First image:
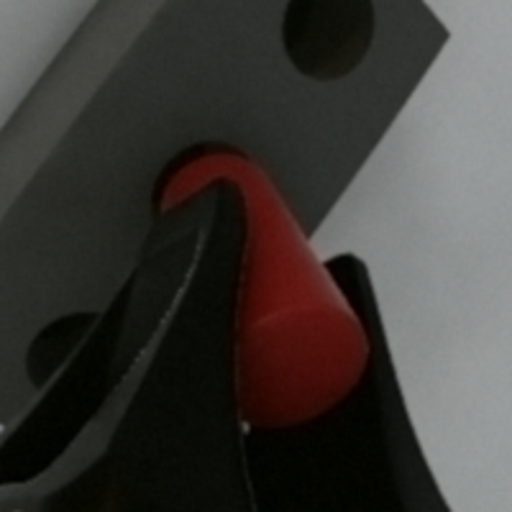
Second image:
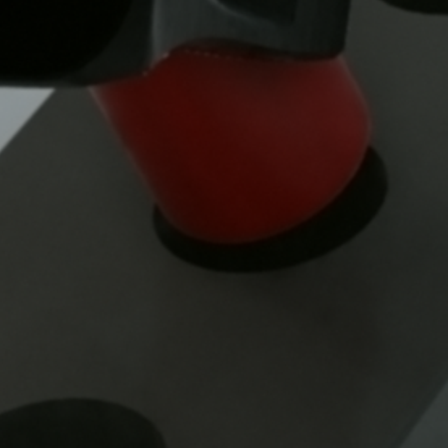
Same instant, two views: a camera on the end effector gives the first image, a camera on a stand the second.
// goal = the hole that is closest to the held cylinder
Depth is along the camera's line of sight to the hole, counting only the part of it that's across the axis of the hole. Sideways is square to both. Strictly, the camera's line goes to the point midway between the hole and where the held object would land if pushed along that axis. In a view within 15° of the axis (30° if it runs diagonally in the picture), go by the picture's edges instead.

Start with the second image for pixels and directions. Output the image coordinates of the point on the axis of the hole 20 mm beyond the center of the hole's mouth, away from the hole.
(238, 61)
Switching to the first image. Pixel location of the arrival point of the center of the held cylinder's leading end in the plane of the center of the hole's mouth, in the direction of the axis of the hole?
(207, 196)
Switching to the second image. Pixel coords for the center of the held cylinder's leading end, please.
(266, 160)
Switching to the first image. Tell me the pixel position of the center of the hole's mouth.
(205, 196)
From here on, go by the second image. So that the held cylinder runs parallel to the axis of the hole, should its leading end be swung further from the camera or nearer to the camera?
nearer
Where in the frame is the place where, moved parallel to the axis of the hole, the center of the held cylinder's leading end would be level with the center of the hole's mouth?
(274, 197)
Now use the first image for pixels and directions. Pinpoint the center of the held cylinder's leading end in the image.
(216, 204)
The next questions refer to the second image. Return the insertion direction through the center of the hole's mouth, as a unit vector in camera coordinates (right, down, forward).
[0.16, 0.81, 0.57]
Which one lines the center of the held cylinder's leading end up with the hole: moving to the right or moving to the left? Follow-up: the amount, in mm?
0.5 mm left
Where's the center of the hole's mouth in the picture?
(270, 197)
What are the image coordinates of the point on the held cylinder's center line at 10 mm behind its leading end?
(233, 103)
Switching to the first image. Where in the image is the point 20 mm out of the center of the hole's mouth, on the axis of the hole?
(242, 228)
